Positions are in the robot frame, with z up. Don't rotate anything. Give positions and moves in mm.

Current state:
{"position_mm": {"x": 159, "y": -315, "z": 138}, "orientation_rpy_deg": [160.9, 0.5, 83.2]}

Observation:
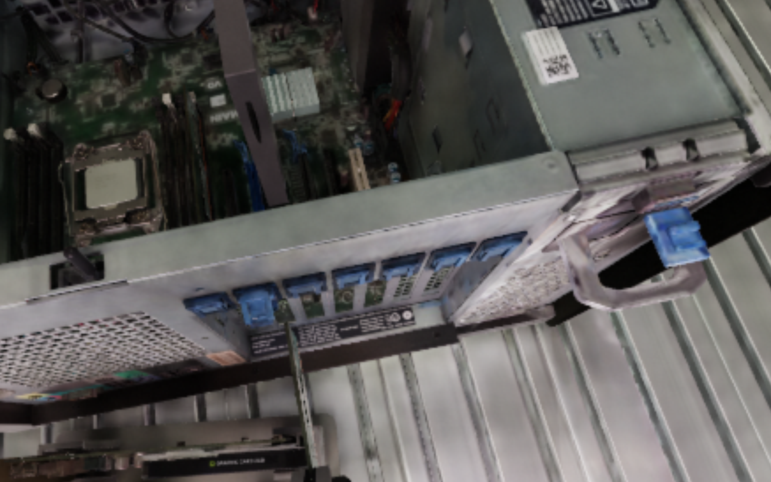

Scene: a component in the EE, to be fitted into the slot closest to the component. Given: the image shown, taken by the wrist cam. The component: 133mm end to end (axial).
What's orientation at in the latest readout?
[160.9, 0.5, 83.2]
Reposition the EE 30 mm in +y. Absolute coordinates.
{"x": 159, "y": -285, "z": 138}
